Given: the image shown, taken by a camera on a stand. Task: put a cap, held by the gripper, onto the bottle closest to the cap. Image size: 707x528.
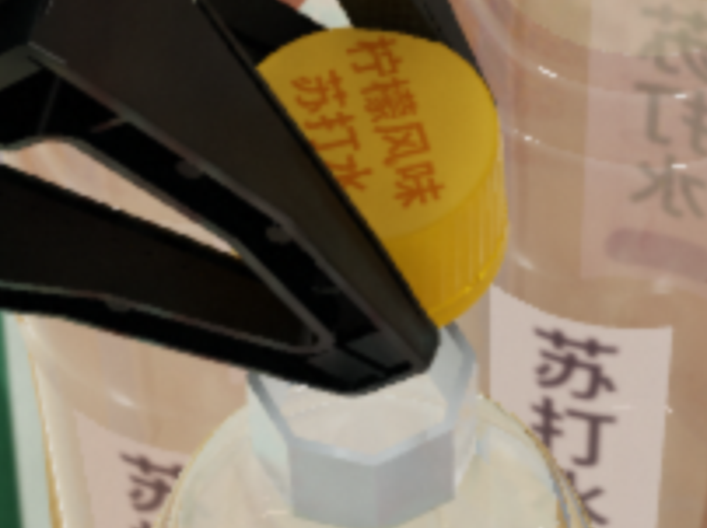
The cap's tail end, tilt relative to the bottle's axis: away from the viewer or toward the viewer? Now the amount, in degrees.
away, 1 degree
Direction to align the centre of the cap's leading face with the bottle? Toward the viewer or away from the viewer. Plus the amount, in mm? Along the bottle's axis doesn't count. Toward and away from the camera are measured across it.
toward, 14.9 mm
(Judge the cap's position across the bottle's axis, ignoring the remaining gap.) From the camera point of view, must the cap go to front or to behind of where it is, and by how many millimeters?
To front, 14.9 mm
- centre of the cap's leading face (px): (369, 230)
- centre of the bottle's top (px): (361, 367)
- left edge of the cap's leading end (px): (229, 237)
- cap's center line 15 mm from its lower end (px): (363, 150)
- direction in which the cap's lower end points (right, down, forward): [-0.01, 0.53, 0.85]
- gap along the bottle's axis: 5.3 mm
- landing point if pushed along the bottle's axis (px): (370, 256)
